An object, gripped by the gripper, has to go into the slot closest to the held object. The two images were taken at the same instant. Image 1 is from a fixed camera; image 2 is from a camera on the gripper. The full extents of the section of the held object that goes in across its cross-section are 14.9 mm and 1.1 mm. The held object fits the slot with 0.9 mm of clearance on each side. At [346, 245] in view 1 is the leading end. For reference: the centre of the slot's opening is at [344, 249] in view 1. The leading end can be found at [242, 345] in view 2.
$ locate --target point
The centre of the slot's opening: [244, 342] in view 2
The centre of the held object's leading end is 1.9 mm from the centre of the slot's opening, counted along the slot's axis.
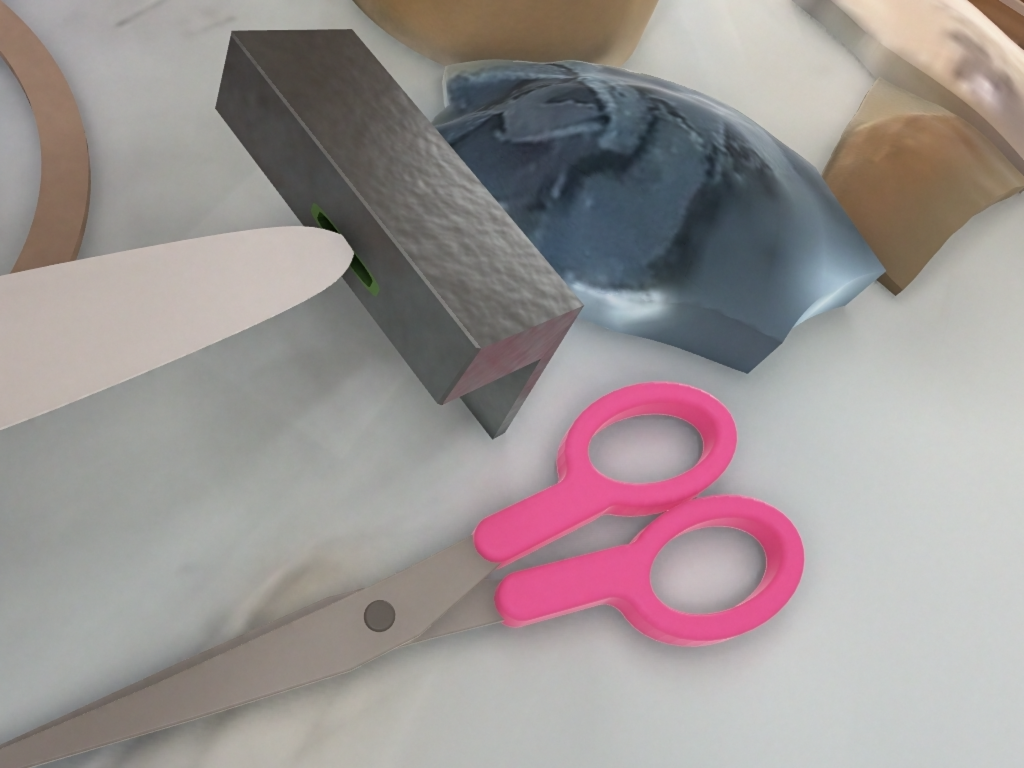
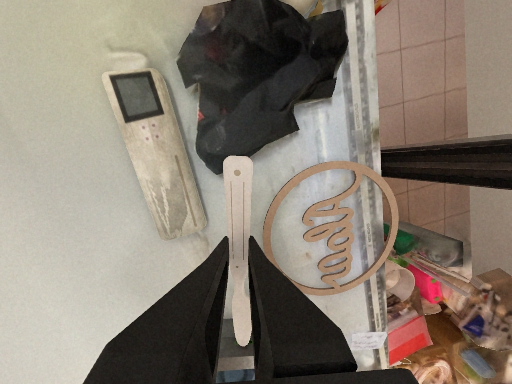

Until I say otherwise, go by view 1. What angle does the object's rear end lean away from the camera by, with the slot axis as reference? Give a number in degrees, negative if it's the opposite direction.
-2
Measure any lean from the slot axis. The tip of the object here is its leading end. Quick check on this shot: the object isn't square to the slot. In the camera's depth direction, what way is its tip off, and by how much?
Away from the camera, 2°
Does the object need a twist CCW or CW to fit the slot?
It needs an 8° twist CCW.
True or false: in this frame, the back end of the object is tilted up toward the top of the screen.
False
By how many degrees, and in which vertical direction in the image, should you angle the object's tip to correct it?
2° down
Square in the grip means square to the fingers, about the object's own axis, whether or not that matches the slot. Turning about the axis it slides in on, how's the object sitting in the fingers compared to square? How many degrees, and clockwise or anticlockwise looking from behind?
7 degrees clockwise
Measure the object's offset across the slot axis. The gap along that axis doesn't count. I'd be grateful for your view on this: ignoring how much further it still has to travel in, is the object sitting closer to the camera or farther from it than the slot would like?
closer
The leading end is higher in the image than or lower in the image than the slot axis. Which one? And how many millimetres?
Higher, 0.6 mm
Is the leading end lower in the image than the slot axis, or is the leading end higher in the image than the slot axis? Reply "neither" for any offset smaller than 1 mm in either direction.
neither
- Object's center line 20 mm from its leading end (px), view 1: [242, 276]
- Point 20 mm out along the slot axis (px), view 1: [239, 275]
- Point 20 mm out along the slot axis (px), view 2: [245, 331]
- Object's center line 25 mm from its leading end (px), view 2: [242, 331]
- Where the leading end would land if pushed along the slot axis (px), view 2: [242, 346]
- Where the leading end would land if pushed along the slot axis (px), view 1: [355, 242]
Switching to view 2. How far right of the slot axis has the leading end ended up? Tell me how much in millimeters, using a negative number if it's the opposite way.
-1.2
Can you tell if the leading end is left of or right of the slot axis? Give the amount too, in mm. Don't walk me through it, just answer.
Left, 1.2 mm
